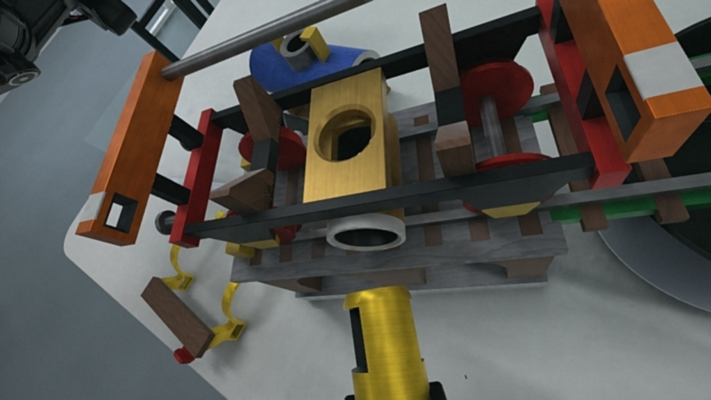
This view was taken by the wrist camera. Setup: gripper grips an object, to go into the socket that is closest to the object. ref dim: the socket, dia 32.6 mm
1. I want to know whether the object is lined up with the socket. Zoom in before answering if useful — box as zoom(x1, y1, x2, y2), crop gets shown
zoom(190, 110, 480, 400)
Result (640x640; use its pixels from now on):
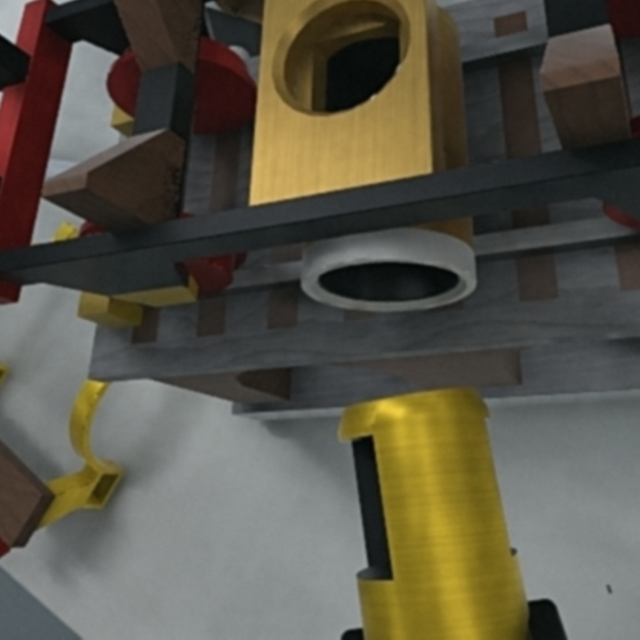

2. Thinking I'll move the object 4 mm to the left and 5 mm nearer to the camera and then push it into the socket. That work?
No. That move goes the wrong way. Swing the object's back end 8° to the left and 4° nearer to the camera, pivoting on its leading end. Shift the object 4 mm to the left and 5 mm further from the camera. Then push it straight in.

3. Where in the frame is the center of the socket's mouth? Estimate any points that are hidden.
[388, 286]

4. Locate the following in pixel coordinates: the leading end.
[409, 398]

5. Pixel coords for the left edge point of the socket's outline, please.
[313, 287]

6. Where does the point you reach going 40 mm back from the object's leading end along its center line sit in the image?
[444, 610]

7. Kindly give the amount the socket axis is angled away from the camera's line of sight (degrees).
73°

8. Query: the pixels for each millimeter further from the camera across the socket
1.2

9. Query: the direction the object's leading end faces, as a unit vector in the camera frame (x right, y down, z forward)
[-0.15, -0.93, 0.34]

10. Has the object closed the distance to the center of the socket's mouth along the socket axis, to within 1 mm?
no

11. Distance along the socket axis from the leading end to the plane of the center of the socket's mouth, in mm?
27 mm

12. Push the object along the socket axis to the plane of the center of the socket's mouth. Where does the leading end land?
[406, 279]

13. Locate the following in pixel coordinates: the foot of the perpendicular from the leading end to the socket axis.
[390, 402]

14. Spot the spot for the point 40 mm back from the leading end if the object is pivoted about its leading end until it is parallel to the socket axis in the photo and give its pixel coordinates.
[416, 614]
